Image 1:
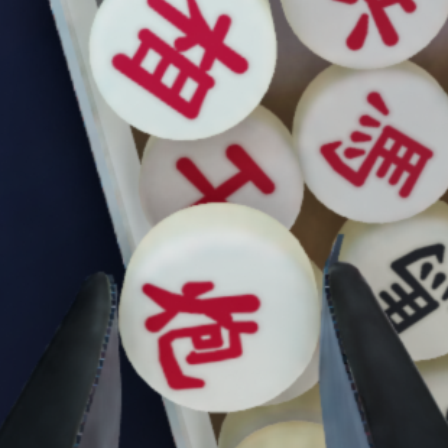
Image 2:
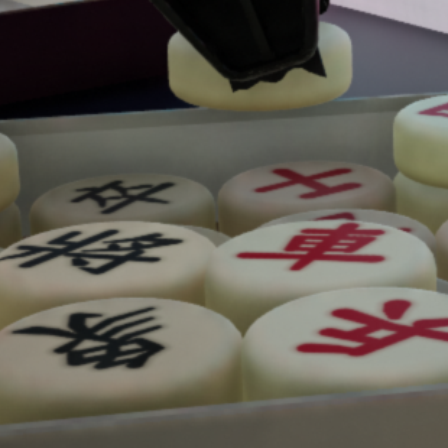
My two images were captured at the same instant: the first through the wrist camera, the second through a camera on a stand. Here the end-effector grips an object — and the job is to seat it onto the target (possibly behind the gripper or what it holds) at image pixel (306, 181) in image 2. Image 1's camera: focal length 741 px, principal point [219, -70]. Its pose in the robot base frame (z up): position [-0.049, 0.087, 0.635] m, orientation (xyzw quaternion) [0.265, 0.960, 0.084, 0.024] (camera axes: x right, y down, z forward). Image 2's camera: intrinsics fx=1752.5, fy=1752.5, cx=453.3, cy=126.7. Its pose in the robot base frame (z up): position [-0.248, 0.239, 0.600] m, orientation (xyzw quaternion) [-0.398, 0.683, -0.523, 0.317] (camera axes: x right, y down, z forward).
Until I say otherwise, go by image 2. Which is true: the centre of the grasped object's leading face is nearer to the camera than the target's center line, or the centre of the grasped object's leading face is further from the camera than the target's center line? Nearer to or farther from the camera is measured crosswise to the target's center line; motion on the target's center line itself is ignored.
further
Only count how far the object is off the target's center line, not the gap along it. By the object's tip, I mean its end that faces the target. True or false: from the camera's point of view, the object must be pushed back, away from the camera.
False
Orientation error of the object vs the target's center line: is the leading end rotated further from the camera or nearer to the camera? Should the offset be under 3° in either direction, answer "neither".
neither
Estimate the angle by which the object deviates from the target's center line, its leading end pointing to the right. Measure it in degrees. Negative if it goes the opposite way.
-1
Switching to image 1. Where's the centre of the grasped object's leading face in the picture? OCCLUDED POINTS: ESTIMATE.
[219, 284]
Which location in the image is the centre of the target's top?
[220, 193]
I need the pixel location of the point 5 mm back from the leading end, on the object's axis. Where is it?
[219, 307]
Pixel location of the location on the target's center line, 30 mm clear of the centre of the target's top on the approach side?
[220, 326]
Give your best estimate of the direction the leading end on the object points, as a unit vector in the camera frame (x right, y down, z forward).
[0.01, -0.16, 0.99]
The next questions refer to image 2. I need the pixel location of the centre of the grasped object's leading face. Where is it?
[261, 92]
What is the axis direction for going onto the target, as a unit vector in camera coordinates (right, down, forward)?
[0.02, 0.97, 0.25]
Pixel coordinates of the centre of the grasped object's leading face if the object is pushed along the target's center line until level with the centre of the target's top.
[265, 181]
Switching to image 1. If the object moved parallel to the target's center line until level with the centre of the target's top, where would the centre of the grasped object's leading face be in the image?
[220, 229]
